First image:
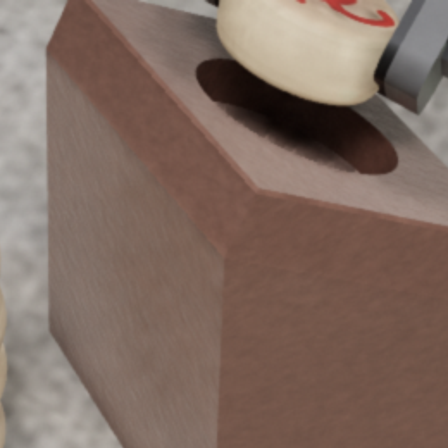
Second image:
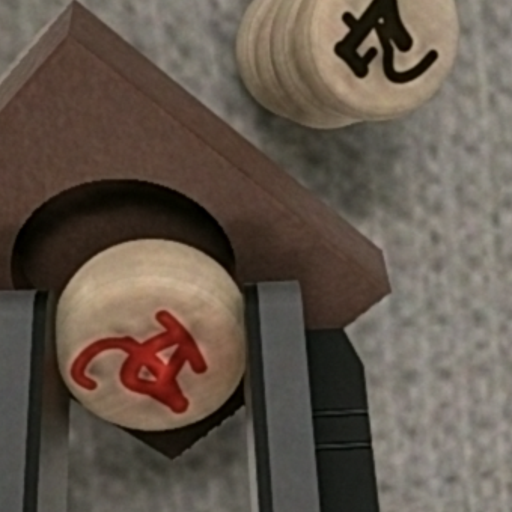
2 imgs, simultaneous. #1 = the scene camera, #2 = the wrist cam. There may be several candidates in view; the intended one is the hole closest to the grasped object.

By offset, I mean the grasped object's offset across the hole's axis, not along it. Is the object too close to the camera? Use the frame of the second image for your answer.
No.

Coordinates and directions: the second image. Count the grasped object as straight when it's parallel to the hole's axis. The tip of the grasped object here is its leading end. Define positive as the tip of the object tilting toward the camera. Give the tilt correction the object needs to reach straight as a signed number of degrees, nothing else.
5

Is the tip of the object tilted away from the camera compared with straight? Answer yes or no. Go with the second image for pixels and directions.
yes

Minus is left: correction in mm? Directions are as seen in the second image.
-4.2 mm
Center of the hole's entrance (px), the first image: (297, 116)
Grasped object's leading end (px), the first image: (292, 63)
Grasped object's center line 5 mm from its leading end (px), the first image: (307, 31)
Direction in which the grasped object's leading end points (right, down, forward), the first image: [-0.39, 0.81, 0.44]
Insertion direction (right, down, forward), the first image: [-0.42, 0.83, 0.36]
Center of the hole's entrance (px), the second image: (123, 275)
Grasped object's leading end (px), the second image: (153, 312)
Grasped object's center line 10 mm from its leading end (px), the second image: (151, 357)
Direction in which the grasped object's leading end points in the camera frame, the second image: [0.00, -0.60, 0.80]
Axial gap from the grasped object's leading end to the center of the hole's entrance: 5.7 mm
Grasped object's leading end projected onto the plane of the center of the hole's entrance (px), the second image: (154, 285)
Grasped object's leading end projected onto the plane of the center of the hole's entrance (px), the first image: (275, 99)

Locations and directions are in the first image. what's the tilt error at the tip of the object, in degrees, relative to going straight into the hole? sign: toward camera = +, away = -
-5°

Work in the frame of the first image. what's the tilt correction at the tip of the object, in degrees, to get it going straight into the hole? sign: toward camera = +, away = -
+5°
